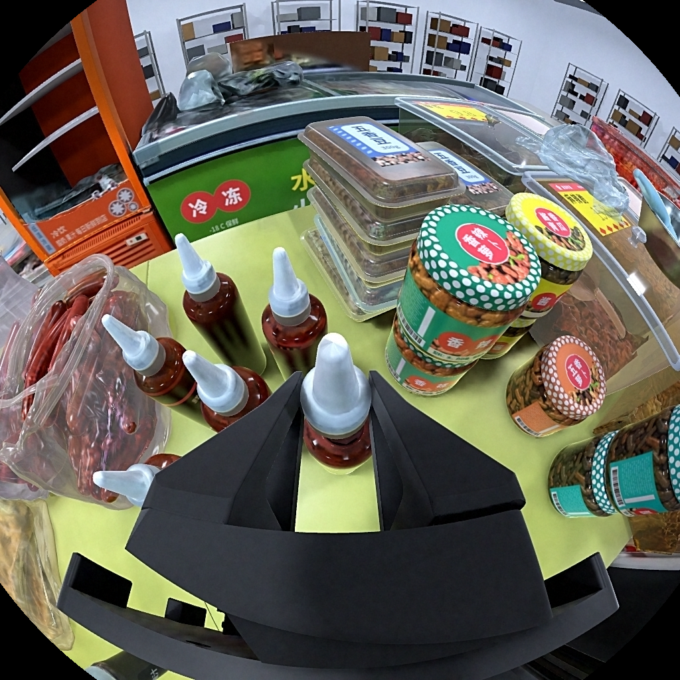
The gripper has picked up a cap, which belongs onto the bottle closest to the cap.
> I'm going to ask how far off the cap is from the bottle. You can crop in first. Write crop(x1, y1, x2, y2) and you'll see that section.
crop(260, 320, 430, 490)
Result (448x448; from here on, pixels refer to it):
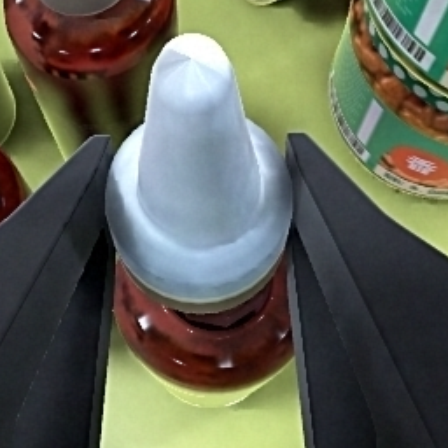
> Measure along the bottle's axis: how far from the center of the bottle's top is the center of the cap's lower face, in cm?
Unclear when looking along the axis: probably 2.20 to 3.80 cm. A look from the side would help.
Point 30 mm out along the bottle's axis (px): (220, 218)
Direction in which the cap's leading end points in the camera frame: [0.00, 0.49, 0.87]
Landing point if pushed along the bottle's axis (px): (201, 268)
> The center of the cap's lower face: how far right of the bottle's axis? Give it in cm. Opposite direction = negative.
-0.32
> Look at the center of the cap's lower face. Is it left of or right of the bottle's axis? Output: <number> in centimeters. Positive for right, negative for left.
-0.32
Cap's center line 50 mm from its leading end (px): (196, 101)
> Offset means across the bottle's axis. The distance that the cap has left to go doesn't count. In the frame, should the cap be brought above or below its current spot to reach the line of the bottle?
Above
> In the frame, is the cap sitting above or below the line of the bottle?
Below
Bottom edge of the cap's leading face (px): (200, 315)
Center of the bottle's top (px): (217, 260)
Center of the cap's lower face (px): (200, 231)
